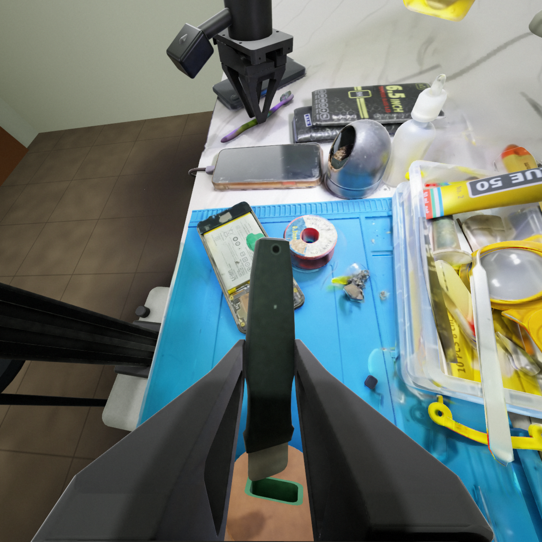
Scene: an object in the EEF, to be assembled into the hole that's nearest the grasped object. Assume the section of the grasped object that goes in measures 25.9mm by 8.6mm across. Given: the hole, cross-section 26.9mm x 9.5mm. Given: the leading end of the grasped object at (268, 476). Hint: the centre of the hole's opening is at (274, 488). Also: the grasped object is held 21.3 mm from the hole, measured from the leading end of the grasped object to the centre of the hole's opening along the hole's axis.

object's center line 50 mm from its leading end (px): (270, 377)
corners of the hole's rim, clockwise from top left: (253, 475), (298, 484), (297, 503), (248, 493)
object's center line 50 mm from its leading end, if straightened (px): (269, 385)
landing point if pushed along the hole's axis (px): (268, 511)

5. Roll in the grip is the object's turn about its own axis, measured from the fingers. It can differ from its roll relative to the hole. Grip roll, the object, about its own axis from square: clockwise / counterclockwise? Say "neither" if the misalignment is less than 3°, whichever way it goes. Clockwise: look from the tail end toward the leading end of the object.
counterclockwise

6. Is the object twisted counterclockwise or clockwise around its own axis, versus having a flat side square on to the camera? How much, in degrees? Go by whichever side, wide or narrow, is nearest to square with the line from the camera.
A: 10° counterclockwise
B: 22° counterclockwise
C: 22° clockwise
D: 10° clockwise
B

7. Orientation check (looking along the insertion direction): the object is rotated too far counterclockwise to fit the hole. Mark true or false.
True

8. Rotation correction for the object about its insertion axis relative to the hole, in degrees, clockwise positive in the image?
+31

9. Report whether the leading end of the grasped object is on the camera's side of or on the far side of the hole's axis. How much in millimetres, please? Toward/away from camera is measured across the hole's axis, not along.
camera's side, 10.6 mm

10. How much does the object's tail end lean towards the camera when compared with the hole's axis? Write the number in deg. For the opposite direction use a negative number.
-8

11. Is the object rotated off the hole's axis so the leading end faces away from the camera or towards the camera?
towards

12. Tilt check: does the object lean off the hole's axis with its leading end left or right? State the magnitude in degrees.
0°
